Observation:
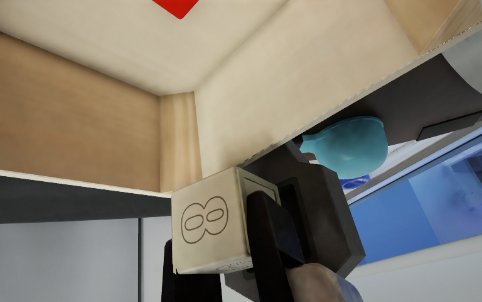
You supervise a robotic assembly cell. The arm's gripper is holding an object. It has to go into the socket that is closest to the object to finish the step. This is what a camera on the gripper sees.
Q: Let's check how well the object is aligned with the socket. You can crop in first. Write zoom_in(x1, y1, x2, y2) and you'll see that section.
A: zoom_in(170, 102, 370, 302)
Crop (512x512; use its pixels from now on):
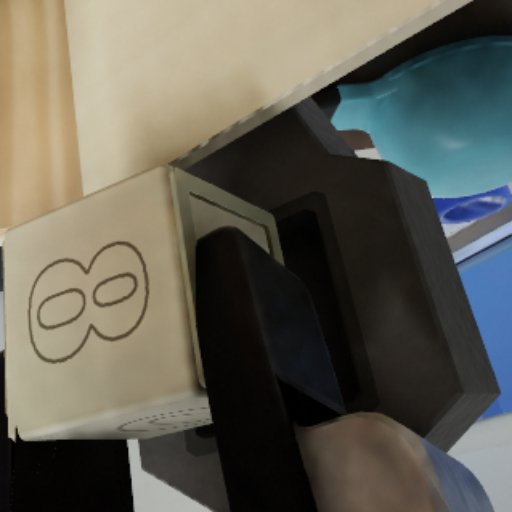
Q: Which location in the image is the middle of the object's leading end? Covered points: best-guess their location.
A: (209, 325)
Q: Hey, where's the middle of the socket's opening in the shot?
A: (254, 324)
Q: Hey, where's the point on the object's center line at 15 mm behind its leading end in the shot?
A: (154, 313)
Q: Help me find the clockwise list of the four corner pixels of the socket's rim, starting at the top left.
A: (169, 267), (313, 205), (365, 398), (196, 441)
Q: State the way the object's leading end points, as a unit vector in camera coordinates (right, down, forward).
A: [0.54, 0.33, 0.77]
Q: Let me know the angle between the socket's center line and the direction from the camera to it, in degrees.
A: 35
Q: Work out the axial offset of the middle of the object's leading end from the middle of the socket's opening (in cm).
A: 1.53
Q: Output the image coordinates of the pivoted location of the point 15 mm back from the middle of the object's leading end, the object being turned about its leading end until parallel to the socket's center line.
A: (143, 318)
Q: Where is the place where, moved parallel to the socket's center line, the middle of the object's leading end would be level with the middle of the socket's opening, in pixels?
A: (263, 331)
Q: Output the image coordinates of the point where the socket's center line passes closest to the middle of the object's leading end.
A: (199, 318)
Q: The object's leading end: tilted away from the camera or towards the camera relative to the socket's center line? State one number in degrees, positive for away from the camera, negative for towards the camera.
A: 7
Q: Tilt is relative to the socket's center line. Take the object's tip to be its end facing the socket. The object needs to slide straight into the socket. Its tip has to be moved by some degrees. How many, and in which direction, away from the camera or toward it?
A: 7 degrees, toward the camera.
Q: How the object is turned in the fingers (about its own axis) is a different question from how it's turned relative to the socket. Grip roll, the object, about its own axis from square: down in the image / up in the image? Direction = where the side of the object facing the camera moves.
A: Down
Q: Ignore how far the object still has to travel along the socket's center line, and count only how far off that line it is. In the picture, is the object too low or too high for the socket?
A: It's too low in the picture.
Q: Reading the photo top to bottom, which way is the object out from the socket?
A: Toward the bottom
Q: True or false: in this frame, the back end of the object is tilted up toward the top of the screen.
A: True
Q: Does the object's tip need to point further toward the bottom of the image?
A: No
